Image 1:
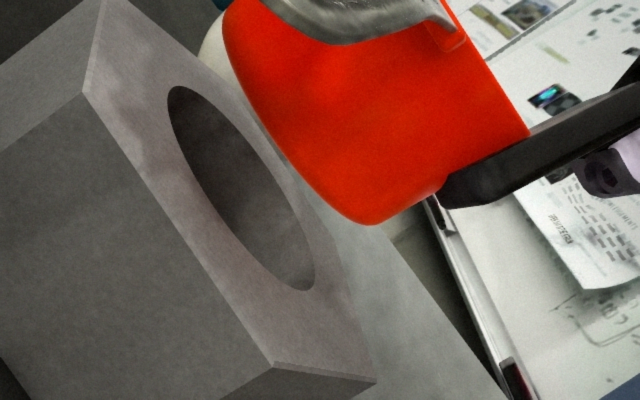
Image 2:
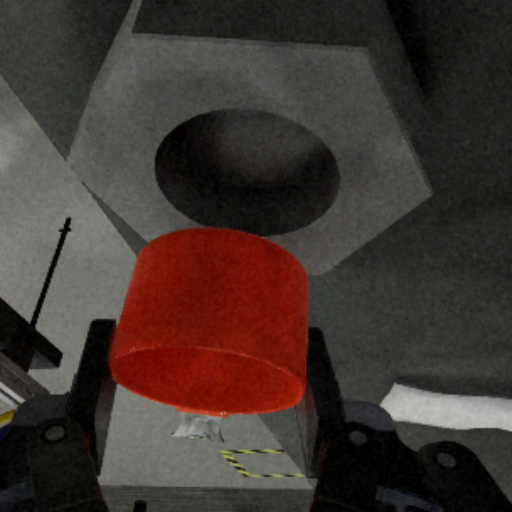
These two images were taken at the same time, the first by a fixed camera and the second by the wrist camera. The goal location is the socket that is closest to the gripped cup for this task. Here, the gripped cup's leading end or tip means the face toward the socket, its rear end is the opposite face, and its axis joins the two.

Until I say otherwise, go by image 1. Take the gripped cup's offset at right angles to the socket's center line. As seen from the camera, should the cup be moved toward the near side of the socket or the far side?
far

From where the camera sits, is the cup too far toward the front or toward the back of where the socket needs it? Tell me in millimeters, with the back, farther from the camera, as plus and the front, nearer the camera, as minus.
-17 mm

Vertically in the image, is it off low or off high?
High

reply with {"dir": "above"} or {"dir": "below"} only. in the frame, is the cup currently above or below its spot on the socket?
{"dir": "above"}

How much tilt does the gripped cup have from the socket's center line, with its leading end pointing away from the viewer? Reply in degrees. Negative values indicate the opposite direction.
4

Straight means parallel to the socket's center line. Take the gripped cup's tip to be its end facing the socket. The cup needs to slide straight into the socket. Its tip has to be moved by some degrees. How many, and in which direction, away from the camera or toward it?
4 degrees, toward the camera.
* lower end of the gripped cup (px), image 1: (299, 121)
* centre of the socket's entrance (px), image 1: (246, 186)
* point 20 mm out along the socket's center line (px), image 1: (319, 137)
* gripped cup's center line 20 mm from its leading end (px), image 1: (383, 62)
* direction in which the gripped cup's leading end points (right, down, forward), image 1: [-0.81, 0.53, 0.27]
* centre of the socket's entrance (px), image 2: (246, 180)
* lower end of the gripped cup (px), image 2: (222, 270)
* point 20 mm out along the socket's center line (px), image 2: (239, 235)
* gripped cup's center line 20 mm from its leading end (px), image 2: (214, 332)
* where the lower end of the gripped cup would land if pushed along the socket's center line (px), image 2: (230, 215)
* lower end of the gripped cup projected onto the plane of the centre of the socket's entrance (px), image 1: (214, 179)

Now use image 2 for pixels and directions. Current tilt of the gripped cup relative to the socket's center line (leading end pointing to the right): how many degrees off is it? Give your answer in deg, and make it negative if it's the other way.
0
